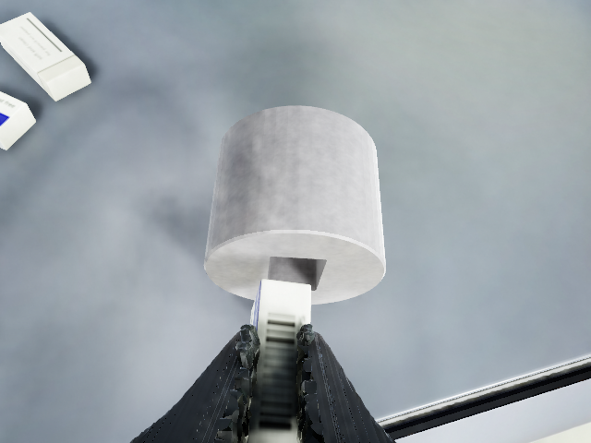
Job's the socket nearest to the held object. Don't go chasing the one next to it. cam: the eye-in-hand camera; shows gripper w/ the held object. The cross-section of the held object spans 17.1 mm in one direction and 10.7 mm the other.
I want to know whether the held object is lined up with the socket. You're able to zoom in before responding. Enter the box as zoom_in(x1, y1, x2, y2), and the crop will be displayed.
zoom_in(110, 83, 470, 443)
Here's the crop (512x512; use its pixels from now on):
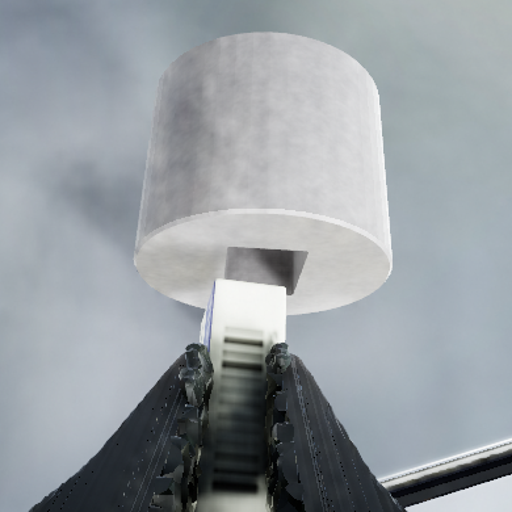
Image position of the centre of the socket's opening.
[262, 272]
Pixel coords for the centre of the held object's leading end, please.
[241, 304]
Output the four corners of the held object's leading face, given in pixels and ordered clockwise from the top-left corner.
[215, 276], [287, 285], [264, 329], [201, 321]
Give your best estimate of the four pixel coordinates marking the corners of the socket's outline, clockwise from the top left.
[227, 246], [309, 251], [292, 295], [222, 291]
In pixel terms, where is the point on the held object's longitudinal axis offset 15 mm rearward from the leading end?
[235, 400]
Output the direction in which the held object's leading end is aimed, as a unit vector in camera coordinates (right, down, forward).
[0.04, -0.83, 0.55]
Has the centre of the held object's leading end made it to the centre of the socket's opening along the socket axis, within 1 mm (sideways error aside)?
no
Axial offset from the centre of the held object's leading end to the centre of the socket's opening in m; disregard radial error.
0.0084 m
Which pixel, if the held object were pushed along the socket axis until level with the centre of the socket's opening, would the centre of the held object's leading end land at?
[243, 256]
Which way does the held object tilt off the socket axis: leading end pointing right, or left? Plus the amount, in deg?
1° right
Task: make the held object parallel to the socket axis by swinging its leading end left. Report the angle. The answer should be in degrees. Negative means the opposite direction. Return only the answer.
1
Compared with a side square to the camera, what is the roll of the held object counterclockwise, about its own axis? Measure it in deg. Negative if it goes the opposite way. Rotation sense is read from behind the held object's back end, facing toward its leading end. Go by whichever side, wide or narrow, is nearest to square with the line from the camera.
-8
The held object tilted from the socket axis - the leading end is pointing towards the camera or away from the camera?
away
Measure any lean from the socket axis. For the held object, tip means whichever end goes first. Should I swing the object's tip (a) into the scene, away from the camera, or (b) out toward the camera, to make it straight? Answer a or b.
b
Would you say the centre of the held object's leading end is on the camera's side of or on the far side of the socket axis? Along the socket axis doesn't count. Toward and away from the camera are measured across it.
camera's side
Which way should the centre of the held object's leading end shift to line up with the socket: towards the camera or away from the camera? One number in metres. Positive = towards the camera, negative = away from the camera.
-0.0067
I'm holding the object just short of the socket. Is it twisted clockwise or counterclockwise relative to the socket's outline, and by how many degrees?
Clockwise, 6 degrees.
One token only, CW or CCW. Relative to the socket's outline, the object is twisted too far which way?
CW
